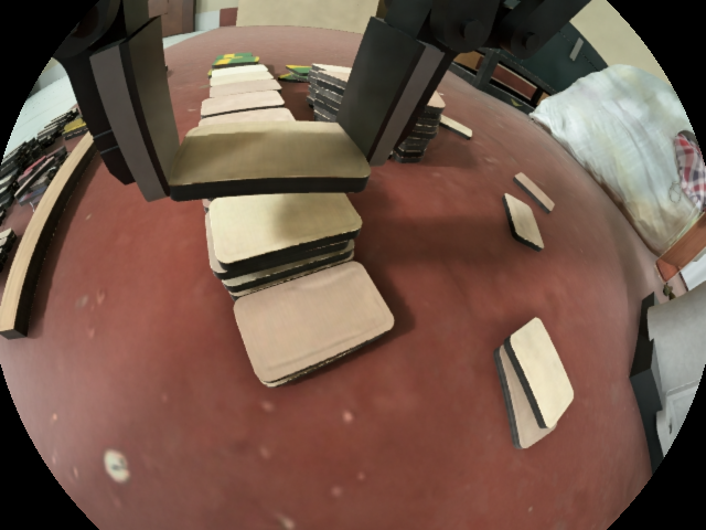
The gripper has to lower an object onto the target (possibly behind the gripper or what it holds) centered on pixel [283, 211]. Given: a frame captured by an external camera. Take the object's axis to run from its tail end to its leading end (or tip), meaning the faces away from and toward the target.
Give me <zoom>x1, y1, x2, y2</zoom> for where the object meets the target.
<zoom>110, 20, 470, 380</zoom>
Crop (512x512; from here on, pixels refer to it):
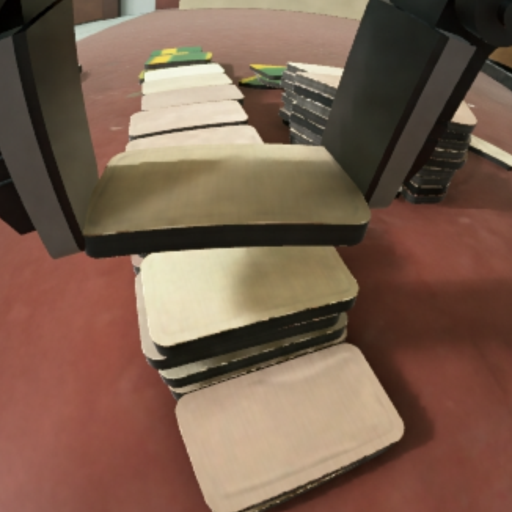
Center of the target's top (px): [246, 272]
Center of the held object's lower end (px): [224, 198]
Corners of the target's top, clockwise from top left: [138, 255], [316, 220], [366, 295], [151, 351]
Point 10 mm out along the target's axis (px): [246, 238]
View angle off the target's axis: 45°
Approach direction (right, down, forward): [-0.21, 0.55, 0.81]

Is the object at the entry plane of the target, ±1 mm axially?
No
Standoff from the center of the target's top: 21.7 mm
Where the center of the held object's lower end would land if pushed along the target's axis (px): [227, 281]
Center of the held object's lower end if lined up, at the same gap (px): [247, 191]

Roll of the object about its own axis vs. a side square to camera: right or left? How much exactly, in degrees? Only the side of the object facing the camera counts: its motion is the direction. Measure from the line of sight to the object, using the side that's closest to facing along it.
1° left

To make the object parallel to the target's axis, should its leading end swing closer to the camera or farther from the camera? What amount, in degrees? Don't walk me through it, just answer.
0°

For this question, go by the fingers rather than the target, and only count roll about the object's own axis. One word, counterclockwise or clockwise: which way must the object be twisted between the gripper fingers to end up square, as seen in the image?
counterclockwise

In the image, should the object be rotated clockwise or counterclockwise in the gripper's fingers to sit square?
counterclockwise

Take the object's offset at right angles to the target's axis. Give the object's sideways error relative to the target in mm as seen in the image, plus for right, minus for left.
-4.4 mm

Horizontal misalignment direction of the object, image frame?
left

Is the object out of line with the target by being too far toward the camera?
Yes

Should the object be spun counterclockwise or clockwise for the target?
Counterclockwise

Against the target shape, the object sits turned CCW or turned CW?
CW

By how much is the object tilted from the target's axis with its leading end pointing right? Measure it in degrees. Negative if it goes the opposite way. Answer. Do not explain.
-1

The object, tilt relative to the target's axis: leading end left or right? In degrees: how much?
1° left
